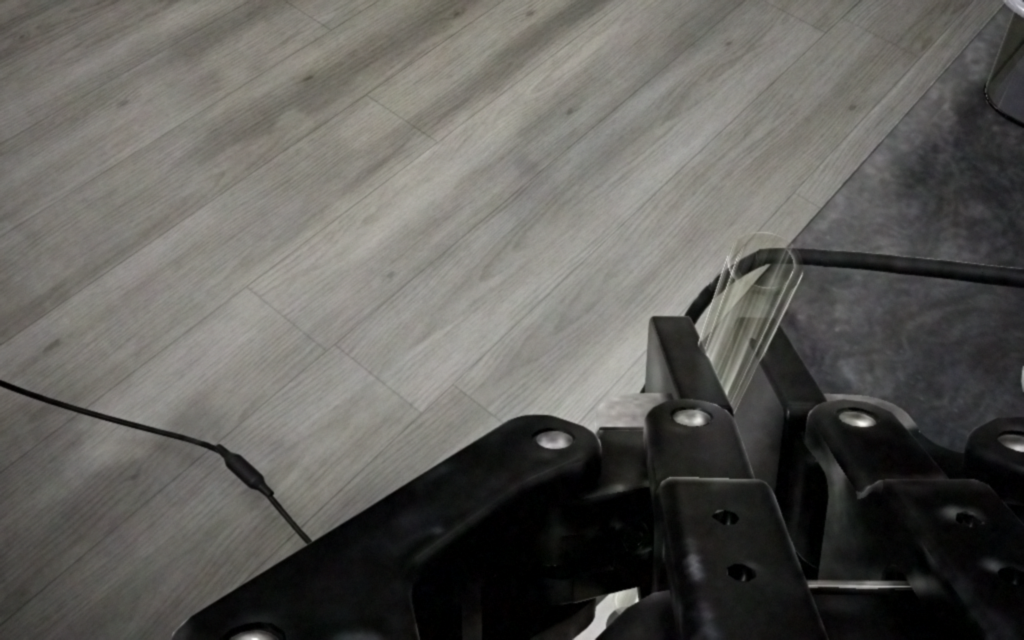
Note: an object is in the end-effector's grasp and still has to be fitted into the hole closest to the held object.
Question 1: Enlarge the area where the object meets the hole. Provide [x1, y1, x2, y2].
[560, 520, 680, 640]
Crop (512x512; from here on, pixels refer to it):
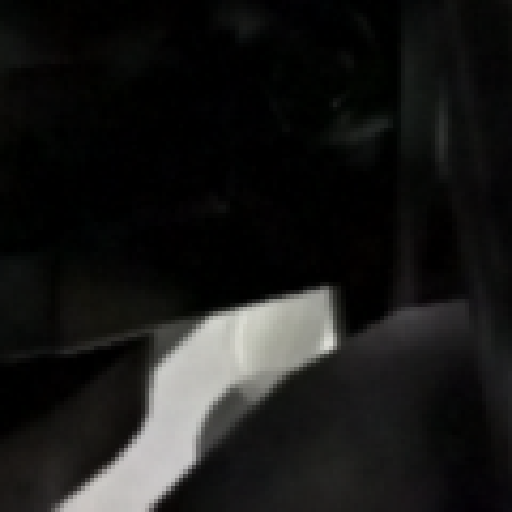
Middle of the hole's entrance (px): [276, 444]
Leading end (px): [290, 348]
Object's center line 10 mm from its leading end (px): [302, 319]
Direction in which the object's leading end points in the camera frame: [0.02, 0.48, 0.88]
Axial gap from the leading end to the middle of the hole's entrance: 2.6 mm
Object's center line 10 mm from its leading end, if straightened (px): [256, 281]
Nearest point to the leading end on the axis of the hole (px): [267, 427]
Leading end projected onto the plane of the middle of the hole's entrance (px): [299, 366]
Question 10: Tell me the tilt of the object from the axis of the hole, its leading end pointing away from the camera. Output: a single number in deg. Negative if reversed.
24.1
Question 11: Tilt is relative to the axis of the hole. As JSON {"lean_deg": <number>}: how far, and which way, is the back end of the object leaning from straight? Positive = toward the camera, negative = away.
{"lean_deg": 24.1}
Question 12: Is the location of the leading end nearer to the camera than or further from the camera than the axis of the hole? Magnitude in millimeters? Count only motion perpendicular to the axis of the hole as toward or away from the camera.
5.1 mm further
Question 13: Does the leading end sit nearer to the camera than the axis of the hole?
No
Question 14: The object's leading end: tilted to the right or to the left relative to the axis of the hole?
Left
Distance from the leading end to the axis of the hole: 6.6 mm
